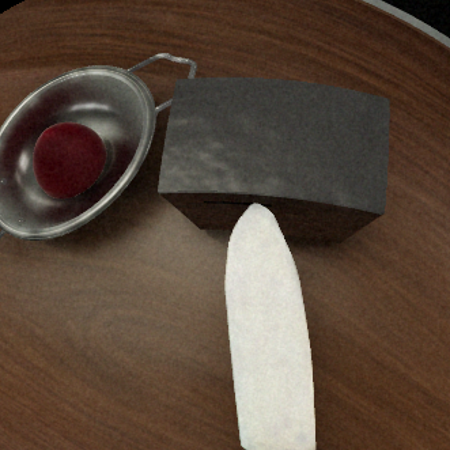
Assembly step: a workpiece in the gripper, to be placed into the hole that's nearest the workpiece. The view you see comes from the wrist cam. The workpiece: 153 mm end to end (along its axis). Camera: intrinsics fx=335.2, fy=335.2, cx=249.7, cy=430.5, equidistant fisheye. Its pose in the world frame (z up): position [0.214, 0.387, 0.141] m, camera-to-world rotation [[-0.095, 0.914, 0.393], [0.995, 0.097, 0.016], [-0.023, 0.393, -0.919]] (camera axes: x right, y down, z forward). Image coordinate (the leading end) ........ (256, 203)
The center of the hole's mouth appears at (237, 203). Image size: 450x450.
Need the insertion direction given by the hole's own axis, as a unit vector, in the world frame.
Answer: [-1.00, 0.00, 0.00]
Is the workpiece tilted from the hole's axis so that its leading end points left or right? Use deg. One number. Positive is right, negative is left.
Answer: -9
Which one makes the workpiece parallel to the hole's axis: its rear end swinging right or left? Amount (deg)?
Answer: 9° left
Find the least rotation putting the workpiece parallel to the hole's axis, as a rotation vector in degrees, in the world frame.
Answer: [0, 1, -9]
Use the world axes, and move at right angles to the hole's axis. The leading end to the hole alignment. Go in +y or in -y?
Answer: -y
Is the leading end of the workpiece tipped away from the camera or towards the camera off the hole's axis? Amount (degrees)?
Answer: 1° away
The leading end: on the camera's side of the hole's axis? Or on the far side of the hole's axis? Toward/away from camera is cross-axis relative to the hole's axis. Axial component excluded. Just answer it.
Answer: camera's side
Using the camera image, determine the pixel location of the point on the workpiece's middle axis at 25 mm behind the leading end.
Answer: (261, 279)
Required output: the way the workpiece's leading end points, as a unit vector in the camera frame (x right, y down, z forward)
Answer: [-0.07, -0.92, -0.38]
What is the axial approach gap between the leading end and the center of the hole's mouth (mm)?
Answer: 2
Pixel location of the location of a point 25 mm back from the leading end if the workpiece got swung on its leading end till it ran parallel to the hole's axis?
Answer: (248, 279)
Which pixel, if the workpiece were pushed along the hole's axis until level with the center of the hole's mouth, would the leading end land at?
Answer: (256, 197)
